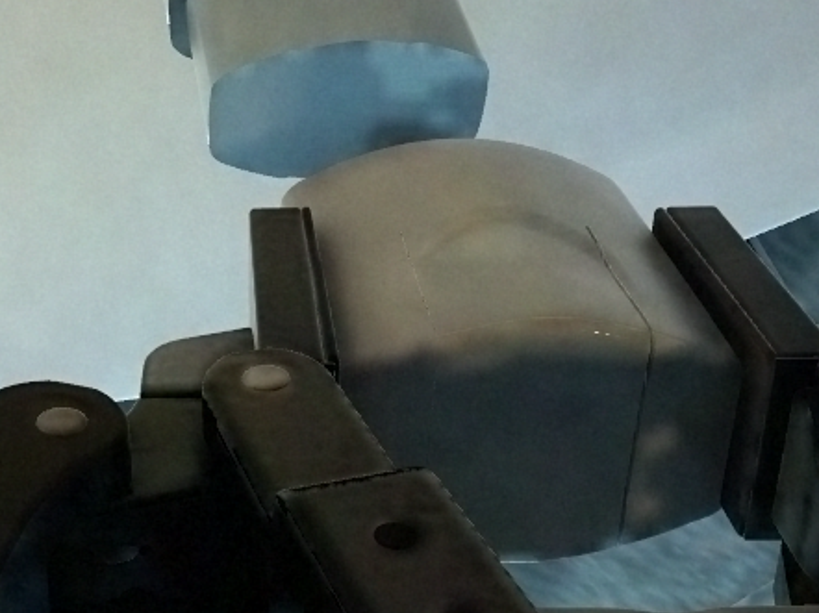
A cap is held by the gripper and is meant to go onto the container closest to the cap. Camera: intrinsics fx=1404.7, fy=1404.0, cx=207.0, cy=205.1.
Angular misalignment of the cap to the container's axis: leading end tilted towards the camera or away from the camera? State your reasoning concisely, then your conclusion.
Leading end at [448, 244]
30 mm back along its center line: [497, 369]
If it were straight, that would be at [511, 429]
The difference has a component of 49.9 px towards the camera
At about 5.18 px/mm, that's 49.9 / 5.18 = 9.6 mm
Its rear end leans asin(9.6 / 30) = 19° that way, so its leading end points away from the camera
Answer: Away

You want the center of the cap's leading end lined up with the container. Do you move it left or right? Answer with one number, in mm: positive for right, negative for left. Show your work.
Leading end at [448, 244], container at [348, 113]
Gap along the axis ≈ 23.7 mm
Pushed straight on, it lands at [408, 126]
Its miss has a component of 53.3 px right
Scale that way ≈ 7.15 px/mm
Offset = 53.3 / 7.15 = 7.5 mm
Answer: -7.5

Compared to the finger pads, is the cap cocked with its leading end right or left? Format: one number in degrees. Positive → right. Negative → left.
-1

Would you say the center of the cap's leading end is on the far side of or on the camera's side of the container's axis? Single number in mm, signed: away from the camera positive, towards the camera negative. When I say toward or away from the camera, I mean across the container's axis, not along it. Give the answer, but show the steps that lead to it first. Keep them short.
Leading end at [448, 244], container at [348, 113]
Gap along the axis ≈ 23.7 mm
Pushed straight on, it lands at [408, 126]
Its miss has a component of 30.8 px away from the camera
Scale that way ≈ 5.2 px/mm
Offset = 30.8 / 5.2 = 5.9 mm
Answer: +5.9

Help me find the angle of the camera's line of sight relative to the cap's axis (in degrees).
30

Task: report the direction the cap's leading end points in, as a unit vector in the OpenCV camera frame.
[-0.03, -0.44, 0.90]
